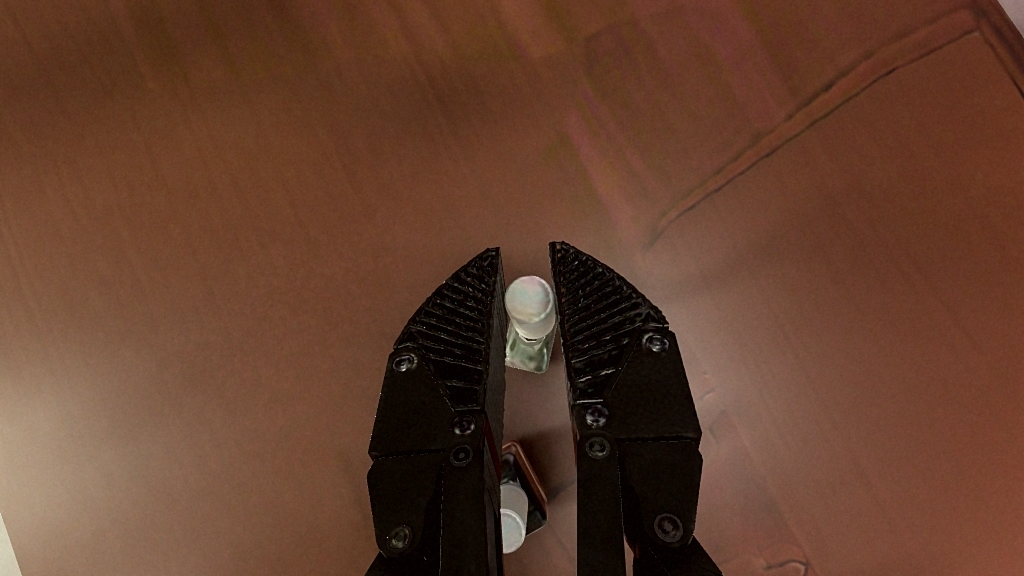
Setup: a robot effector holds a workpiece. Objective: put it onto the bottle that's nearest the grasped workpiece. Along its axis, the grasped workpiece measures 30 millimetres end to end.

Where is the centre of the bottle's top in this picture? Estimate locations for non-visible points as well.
(530, 330)
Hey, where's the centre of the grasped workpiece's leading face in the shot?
(533, 317)
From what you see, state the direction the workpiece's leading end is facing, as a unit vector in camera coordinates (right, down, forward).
[0.10, 0.27, 0.96]
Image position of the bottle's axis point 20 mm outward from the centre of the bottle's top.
(528, 330)
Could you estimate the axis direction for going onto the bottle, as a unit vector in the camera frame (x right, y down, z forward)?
[0.06, 0.10, 0.99]
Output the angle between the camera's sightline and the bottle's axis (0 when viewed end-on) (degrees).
1
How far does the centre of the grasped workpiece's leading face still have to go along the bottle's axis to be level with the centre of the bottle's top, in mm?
Can't tell exactly from nearly end-on: about 0 to 17 mm. A look from the side would help.
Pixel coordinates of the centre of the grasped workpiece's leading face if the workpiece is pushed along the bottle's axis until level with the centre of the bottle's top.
(533, 318)
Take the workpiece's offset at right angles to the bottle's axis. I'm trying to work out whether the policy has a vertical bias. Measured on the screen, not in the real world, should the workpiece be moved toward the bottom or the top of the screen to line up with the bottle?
Bottom
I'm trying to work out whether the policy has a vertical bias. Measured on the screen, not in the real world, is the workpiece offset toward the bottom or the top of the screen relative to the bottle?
Top
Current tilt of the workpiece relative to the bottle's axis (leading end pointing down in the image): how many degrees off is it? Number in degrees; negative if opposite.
+10
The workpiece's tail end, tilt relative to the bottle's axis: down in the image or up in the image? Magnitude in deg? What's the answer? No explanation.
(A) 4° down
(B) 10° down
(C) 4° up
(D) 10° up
D
